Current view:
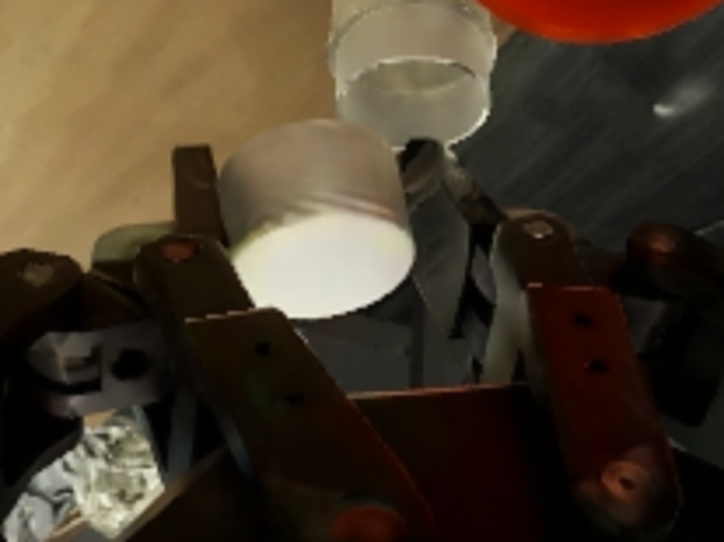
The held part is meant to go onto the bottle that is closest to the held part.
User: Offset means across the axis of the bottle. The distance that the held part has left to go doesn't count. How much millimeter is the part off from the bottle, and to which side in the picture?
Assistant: 19.1 mm to the left
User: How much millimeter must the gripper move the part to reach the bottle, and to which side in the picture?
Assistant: 19.1 mm to the right
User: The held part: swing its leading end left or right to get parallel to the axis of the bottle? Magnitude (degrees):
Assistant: right, 12°
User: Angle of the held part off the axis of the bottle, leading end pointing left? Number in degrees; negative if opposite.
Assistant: +12
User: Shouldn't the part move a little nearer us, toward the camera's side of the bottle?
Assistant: Yes
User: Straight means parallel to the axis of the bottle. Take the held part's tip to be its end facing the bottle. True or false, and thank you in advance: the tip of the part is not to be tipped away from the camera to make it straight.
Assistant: True
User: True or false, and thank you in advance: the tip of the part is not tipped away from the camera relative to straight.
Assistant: False
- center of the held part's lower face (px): (307, 180)
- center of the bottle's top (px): (413, 107)
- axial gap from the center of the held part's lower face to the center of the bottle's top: 15.5 mm
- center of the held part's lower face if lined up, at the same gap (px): (414, 178)
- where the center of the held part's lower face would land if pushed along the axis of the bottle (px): (312, 111)
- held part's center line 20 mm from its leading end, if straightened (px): (298, 280)
